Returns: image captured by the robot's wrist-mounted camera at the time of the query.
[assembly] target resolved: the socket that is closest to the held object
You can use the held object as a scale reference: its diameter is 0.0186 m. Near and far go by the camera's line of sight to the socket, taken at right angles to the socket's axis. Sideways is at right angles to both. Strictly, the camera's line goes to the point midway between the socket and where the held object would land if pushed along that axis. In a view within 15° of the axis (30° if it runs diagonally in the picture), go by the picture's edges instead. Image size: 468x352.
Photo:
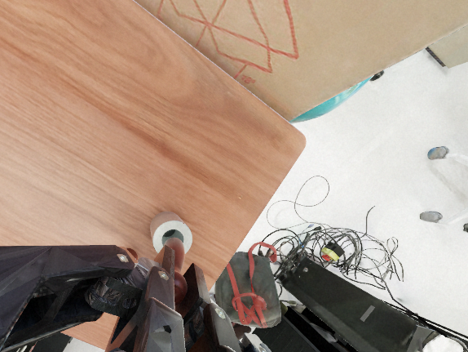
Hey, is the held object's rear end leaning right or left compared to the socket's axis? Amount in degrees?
Unclear from this view: probably between 32.0° left and 2.0° left. A closer look or another angle would help.
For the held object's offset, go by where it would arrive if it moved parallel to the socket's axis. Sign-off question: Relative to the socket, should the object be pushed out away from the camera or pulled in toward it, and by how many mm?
In toward the camera, 5 mm
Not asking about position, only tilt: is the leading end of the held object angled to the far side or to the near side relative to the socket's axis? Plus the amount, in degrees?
Unclear from this view: somewhere between 3.0° to the near side and 27.0° to the far side. I'd look again from closer, or from another side.
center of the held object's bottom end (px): (173,246)
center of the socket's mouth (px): (172,240)
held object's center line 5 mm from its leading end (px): (173,248)
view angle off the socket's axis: 22.3°
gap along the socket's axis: 3 mm
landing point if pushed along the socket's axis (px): (173,245)
